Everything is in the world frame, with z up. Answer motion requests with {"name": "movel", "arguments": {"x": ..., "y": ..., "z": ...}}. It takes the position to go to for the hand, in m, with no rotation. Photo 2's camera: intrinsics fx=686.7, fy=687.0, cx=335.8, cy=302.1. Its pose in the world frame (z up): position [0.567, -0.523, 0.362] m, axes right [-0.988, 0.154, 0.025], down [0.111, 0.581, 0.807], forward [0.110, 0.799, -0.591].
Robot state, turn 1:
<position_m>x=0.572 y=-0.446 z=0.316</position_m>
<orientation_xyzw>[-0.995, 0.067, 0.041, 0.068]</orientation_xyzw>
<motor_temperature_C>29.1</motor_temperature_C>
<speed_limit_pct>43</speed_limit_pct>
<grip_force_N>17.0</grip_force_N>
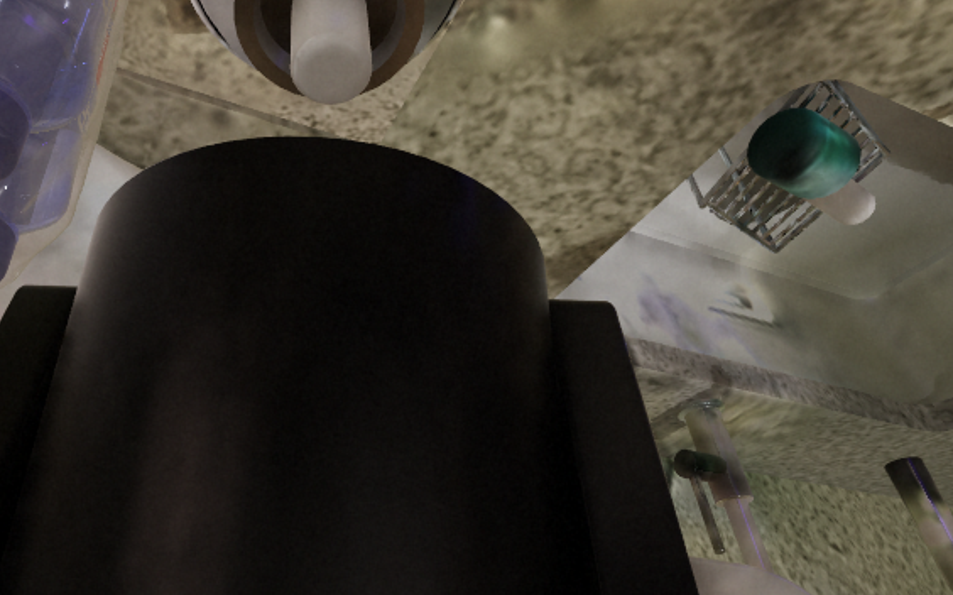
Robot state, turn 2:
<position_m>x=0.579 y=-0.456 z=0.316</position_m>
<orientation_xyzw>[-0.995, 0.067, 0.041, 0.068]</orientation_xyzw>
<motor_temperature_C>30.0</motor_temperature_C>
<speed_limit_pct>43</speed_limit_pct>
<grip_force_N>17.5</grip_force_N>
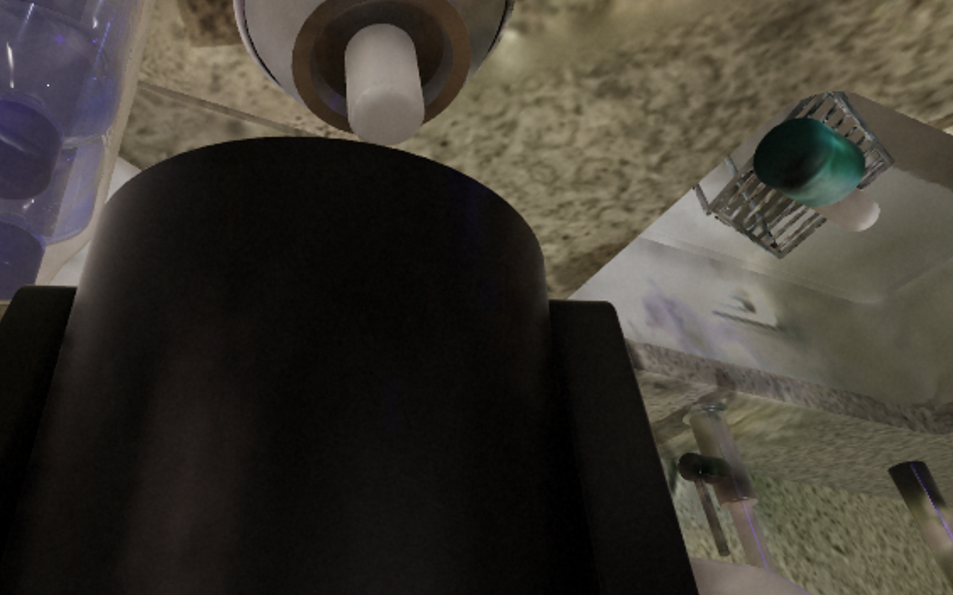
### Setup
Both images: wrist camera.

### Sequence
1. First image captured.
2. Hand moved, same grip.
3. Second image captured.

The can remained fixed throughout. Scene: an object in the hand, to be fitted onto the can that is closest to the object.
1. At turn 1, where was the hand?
x=0.572 y=-0.446 z=0.316
